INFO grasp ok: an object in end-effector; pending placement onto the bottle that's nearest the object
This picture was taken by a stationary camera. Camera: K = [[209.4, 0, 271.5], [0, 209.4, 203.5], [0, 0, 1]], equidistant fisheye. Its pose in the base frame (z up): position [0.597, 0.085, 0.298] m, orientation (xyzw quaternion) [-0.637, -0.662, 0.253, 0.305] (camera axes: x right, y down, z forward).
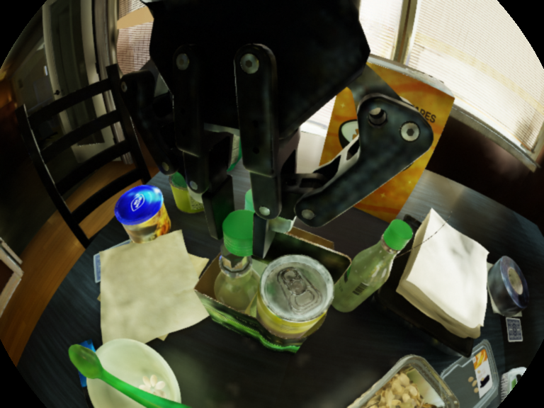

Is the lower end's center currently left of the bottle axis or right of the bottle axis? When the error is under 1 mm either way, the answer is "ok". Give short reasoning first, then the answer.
Lower end at [243, 241], bottle at [234, 249]
Gap along the axis ≈ 9.7 mm
Pushed straight on, it lands at [244, 249]
Its miss has a component of 9.9 px right
Scale that way ≈ 1.43 px/mm
Offset = 9.9 / 1.43 = 6.9 mm
=> right

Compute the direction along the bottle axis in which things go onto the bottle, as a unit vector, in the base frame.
[0.00, 0.00, -1.00]

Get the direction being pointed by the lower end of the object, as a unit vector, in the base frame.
[0.01, 0.01, -1.00]

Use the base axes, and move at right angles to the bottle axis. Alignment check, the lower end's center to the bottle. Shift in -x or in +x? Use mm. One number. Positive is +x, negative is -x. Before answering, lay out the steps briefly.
Move right ≈ -6.9 mm, along [-0.16, 0.99, 0.00]
Move away from the camera ≈ 1.1 mm, along [-0.99, -0.16, 0.00]
x: -6.9 × -0.16 + 1.1 × -0.99 = 0.0 mm
=> 0.0

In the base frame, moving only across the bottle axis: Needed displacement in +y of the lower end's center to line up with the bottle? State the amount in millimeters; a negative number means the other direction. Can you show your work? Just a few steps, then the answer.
Move right ≈ -6.9 mm, along [-0.16, 0.99, 0.00]
Move away from the camera ≈ 1.1 mm, along [-0.99, -0.16, 0.00]
y: -6.9 × 0.99 + 1.1 × -0.16 = -7.0 mm
=> -7.0
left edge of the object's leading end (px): [224, 242]
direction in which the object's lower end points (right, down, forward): [-0.08, 0.73, 0.68]
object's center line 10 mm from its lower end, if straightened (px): [243, 232]
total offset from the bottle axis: 7.0 mm
